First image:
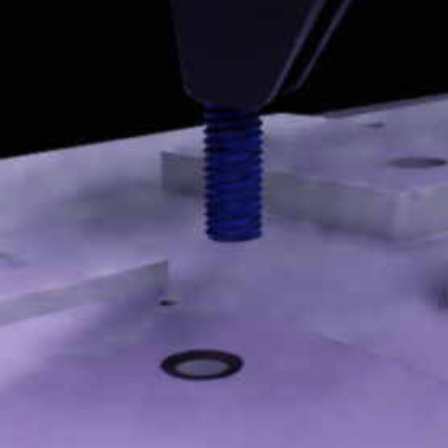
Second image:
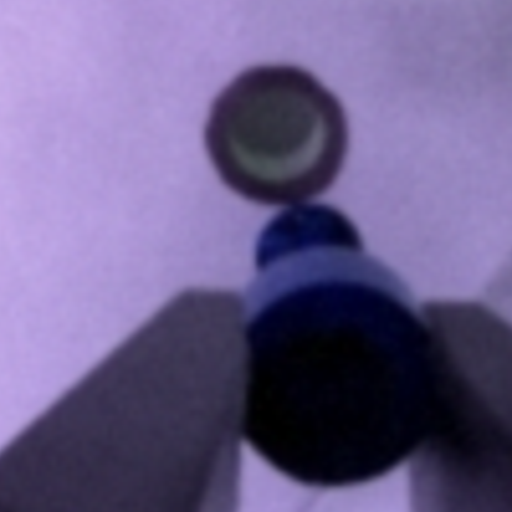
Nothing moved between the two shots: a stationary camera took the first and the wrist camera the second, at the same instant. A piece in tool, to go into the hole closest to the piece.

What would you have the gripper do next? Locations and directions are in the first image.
Shift the piece 5 mm left. Then guide it straight in.
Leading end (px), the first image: (233, 235)
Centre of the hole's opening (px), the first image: (201, 364)
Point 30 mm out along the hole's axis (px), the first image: (200, 169)
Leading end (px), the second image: (308, 252)
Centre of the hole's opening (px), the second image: (276, 136)
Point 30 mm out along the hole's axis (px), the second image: (295, 232)
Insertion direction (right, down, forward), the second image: [0.00, -0.11, 0.99]
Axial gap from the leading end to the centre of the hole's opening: 20 mm
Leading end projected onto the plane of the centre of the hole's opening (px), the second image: (294, 185)
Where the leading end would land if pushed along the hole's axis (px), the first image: (232, 363)
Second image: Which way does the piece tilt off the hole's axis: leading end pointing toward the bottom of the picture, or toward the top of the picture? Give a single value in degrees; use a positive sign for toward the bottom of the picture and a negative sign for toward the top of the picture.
0.7
